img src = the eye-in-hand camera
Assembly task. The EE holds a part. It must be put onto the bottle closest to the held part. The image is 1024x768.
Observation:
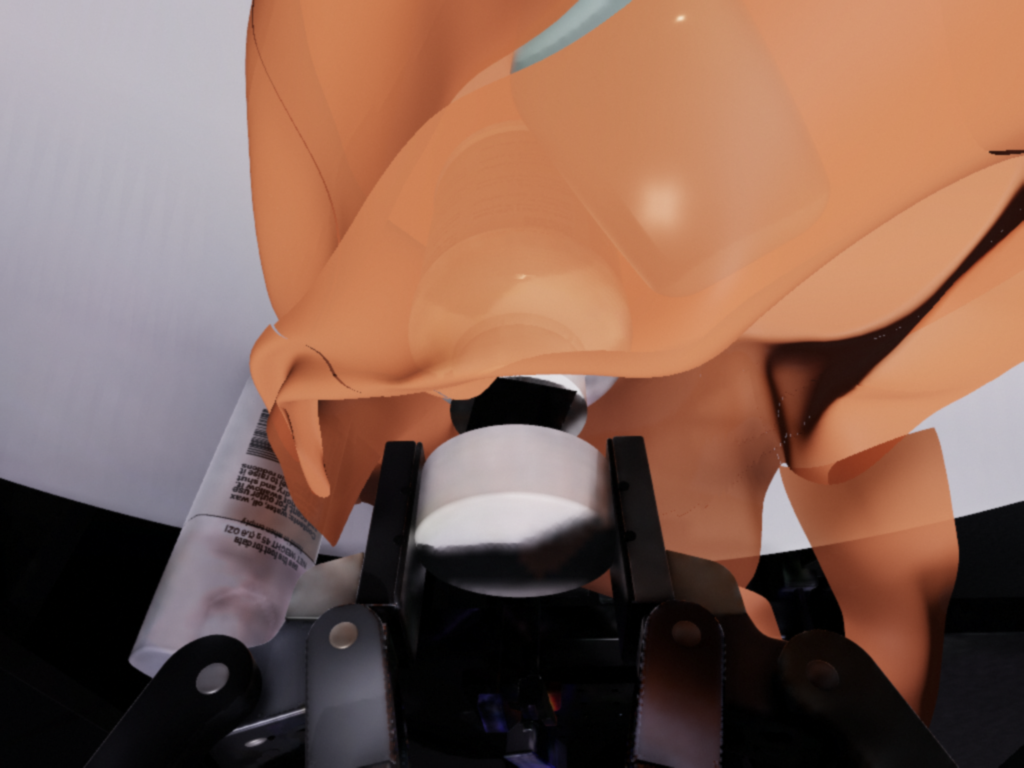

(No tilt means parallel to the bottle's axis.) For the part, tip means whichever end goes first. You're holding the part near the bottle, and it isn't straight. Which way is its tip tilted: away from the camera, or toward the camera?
toward
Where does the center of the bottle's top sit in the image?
(518, 414)
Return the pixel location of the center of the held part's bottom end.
(517, 484)
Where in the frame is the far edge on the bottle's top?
(517, 458)
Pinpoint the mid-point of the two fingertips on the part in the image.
(516, 468)
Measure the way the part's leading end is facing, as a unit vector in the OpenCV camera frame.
[0.02, -0.74, 0.67]
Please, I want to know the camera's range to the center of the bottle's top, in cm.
15.3 cm
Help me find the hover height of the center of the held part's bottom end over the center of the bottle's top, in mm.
19 mm
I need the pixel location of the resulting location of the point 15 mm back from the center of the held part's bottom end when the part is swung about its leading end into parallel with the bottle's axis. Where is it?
(515, 548)
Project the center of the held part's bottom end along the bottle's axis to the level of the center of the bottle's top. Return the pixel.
(518, 415)
